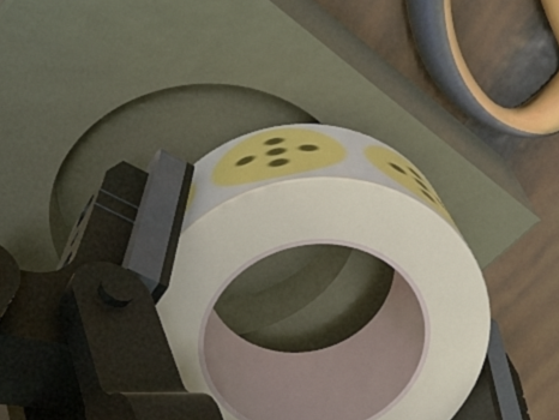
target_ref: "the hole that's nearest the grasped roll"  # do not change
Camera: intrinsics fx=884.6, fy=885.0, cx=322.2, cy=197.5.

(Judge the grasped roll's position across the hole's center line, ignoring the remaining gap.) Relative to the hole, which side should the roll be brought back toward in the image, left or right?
Left

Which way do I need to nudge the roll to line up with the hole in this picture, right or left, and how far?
Left, 18 mm

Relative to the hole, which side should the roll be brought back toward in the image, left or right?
Left

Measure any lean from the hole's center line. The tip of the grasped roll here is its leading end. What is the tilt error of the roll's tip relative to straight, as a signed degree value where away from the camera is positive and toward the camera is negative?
+11°

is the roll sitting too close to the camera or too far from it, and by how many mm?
too far from the camera, 2 mm

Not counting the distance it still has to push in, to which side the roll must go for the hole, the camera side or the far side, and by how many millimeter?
To the camera side, 2 mm.

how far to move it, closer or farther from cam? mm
closer, 2 mm
